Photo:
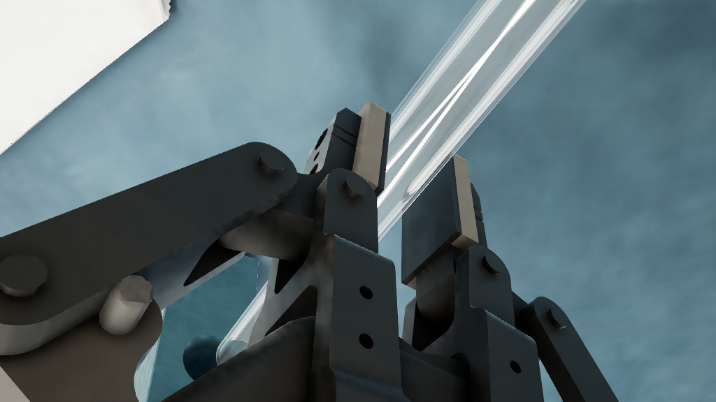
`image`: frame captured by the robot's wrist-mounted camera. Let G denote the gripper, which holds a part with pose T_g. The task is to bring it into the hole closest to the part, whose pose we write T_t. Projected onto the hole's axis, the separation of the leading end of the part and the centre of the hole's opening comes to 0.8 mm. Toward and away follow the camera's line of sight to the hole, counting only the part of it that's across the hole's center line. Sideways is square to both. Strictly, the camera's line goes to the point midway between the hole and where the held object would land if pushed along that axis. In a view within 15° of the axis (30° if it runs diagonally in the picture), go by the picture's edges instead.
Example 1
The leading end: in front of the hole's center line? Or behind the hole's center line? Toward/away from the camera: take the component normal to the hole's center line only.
behind

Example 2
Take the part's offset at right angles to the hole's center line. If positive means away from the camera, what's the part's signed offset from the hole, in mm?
+7.0 mm

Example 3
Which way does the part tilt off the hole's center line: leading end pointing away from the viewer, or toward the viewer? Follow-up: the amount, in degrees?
5 deg toward

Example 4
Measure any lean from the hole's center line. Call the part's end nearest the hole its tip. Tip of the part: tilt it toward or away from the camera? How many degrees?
Away, 5°

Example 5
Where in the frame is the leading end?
(240, 361)

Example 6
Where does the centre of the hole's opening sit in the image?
(211, 360)

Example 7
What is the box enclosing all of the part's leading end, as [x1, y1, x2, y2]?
[215, 338, 264, 385]

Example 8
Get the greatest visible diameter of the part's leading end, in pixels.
53

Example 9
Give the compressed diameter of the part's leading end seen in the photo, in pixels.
43

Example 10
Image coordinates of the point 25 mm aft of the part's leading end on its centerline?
(272, 321)

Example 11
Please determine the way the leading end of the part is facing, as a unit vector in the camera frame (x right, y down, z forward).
[-0.54, 0.69, 0.48]

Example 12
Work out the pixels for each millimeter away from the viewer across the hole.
2.5

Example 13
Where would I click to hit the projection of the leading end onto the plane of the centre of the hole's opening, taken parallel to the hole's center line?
(239, 362)

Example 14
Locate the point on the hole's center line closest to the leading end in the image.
(211, 359)
